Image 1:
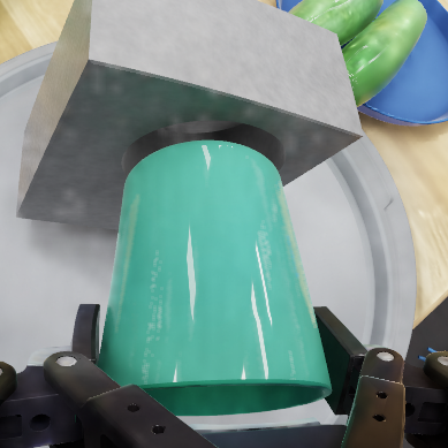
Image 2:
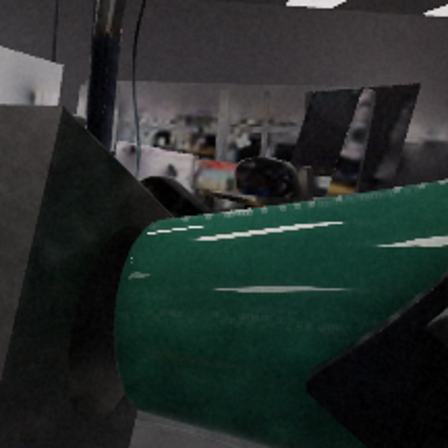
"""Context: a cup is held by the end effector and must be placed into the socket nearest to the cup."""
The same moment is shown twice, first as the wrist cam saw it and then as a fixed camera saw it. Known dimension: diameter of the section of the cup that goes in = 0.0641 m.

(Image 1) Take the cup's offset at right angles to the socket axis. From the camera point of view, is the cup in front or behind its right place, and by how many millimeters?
In front, 7 mm

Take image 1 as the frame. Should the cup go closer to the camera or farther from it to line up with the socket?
Farther

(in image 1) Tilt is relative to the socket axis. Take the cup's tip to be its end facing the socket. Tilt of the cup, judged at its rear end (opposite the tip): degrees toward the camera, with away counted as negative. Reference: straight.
8°

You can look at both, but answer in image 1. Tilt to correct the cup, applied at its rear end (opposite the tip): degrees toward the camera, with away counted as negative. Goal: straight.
-8°
